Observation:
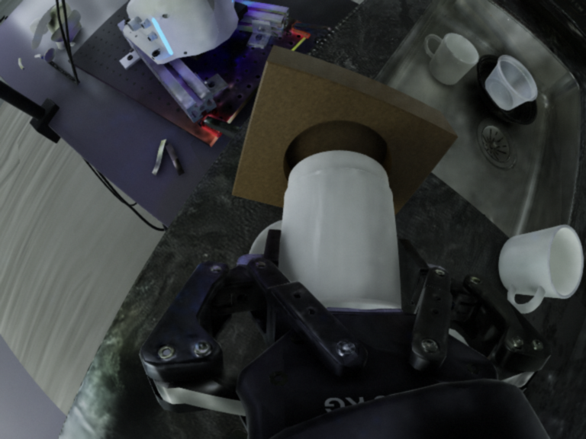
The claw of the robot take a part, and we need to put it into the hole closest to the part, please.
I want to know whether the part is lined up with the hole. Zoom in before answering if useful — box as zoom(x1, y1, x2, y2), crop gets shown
zoom(230, 70, 510, 350)
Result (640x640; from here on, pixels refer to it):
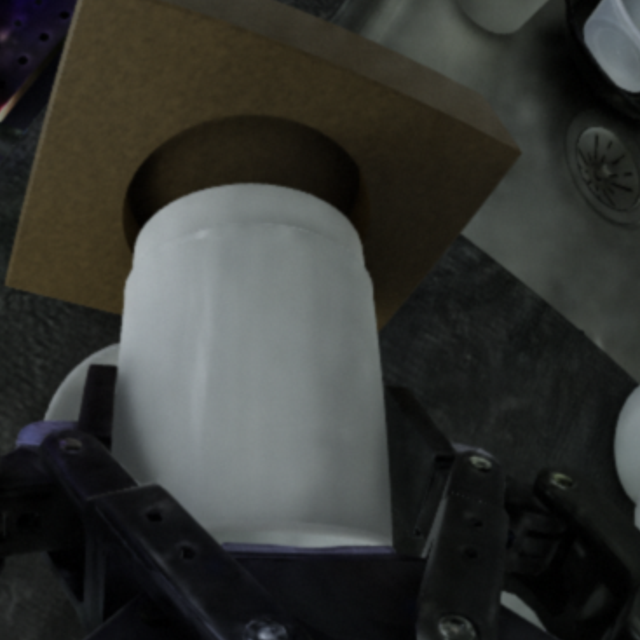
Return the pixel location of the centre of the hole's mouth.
(247, 223)
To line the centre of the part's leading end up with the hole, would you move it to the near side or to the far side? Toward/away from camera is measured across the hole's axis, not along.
near side
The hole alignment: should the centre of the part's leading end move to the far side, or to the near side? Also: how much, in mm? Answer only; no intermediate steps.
4.1 mm to the near side
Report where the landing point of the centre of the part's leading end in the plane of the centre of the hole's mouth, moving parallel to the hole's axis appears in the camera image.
(246, 234)
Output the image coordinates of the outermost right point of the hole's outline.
(370, 213)
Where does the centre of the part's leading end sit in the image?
(248, 256)
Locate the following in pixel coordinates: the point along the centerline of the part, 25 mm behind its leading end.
(249, 331)
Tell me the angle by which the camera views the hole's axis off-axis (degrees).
39
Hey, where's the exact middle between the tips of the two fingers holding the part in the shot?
(246, 398)
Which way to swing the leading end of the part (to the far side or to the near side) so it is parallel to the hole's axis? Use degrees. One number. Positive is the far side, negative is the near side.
12
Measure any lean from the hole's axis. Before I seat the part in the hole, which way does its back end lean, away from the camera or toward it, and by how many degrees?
Away from the camera, by 12 degrees.
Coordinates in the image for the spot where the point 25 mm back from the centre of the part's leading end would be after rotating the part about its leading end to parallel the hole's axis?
(253, 319)
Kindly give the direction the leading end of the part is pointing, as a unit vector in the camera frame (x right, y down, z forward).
[0.07, -0.88, 0.47]
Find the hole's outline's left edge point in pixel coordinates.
(124, 236)
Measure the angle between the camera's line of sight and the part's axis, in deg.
54
